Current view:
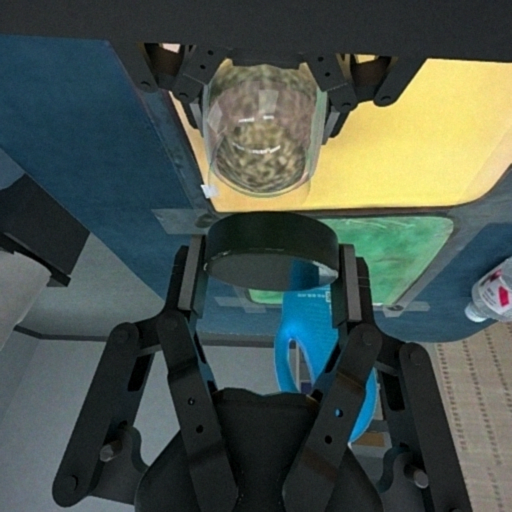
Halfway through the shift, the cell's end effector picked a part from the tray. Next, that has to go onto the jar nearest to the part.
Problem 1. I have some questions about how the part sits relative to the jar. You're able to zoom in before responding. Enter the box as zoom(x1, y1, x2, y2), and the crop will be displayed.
zoom(150, 160, 340, 350)
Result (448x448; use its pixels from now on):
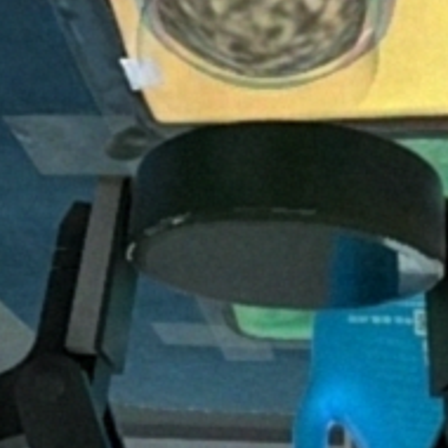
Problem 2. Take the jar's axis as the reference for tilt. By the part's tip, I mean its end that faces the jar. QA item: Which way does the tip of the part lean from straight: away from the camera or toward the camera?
The tip leans 11° toward the camera.
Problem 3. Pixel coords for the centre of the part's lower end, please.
x=287, y=193
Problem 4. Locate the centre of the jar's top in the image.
x=258, y=34
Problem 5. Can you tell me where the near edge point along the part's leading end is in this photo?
x=298, y=117
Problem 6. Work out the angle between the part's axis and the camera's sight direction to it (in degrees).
66 degrees
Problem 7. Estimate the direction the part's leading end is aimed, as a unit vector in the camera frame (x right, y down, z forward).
[0.07, -0.93, 0.35]
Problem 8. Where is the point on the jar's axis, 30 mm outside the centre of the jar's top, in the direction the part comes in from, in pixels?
x=250, y=124
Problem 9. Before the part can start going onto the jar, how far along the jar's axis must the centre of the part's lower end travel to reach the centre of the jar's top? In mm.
49 mm
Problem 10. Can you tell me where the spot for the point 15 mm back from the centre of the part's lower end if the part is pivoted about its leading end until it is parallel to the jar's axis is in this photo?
x=283, y=254
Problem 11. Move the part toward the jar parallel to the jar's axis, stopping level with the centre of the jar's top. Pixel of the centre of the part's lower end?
x=295, y=34
